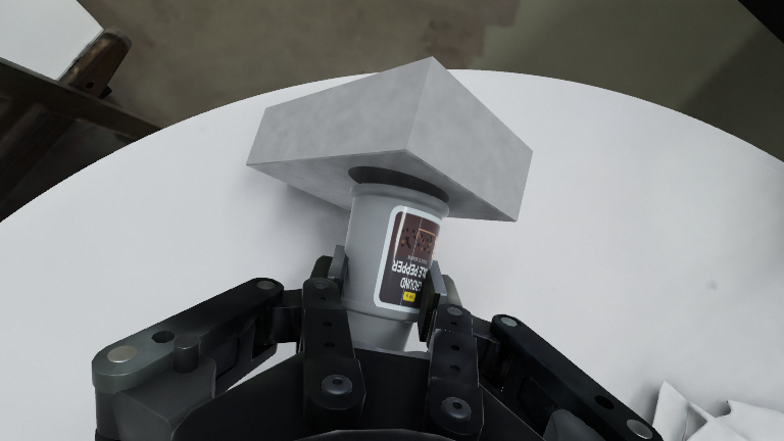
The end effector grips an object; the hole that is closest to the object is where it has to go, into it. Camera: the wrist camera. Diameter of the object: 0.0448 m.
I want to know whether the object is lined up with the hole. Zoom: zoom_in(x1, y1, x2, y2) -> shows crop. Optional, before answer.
zoom_in(260, 100, 540, 380)
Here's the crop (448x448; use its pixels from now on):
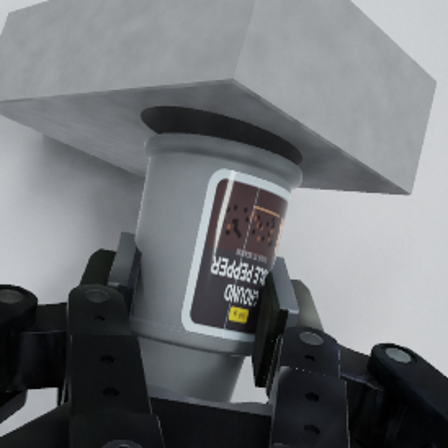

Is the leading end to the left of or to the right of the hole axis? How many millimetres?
right, 2 mm

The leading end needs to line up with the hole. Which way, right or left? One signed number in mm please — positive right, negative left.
-2

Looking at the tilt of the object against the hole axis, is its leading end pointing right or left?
left

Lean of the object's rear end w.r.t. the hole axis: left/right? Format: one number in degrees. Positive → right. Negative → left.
3

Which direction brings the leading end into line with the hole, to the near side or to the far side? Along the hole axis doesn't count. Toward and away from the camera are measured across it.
near side

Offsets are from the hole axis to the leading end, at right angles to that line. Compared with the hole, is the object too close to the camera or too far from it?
Too far

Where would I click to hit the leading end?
[224, 156]

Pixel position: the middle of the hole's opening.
[220, 139]

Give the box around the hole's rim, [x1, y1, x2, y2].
[140, 106, 302, 167]

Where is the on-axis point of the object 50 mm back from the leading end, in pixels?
[184, 334]

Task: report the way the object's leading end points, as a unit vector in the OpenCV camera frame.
[0.22, -0.96, 0.15]

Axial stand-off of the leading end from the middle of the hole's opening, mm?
3 mm

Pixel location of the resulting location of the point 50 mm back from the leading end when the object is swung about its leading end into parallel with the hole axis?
[174, 332]

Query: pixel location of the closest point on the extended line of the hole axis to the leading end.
[217, 150]

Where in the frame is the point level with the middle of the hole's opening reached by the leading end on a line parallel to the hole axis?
[227, 145]
